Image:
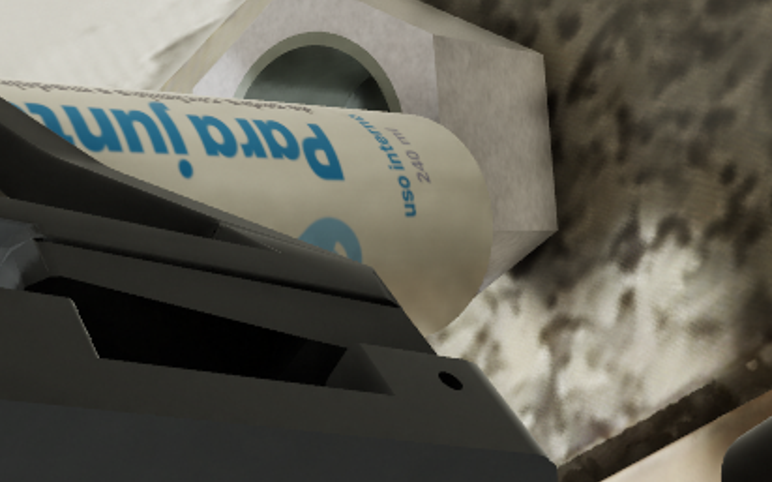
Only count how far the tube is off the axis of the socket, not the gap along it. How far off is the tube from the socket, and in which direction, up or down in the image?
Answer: 15 mm down
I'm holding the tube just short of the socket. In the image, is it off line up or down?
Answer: down
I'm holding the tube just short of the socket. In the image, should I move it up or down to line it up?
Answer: up
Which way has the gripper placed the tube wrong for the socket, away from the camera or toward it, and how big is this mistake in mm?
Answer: Toward the camera, 31 mm.
